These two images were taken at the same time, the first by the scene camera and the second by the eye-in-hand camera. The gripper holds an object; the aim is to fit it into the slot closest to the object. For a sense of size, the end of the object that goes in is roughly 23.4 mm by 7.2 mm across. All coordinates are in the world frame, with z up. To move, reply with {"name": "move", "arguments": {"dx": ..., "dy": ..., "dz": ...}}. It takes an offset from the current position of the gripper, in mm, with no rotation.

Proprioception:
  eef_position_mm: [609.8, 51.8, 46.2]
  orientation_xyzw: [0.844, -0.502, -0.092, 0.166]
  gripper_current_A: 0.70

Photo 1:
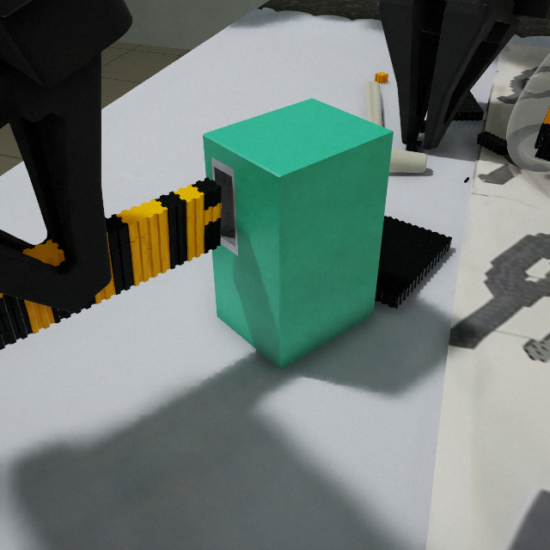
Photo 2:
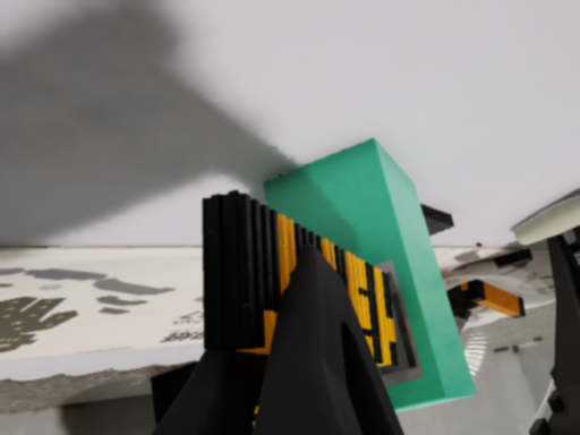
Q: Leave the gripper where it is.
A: {"name": "move", "arguments": {"dx": 0.0, "dy": 0.0, "dz": 0.0}}
